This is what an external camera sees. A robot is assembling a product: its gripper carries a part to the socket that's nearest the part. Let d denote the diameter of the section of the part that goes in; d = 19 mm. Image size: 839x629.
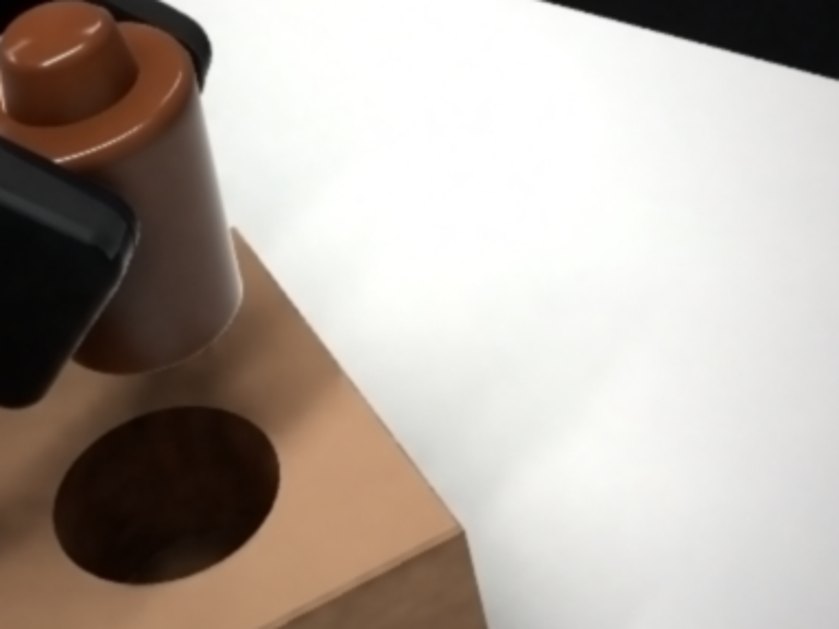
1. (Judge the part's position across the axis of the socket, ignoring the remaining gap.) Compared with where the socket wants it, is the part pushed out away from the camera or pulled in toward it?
Pushed out
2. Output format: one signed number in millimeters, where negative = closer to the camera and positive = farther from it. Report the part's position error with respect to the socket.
6
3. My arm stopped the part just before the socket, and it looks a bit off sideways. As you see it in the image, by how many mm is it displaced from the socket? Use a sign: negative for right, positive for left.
-4 mm
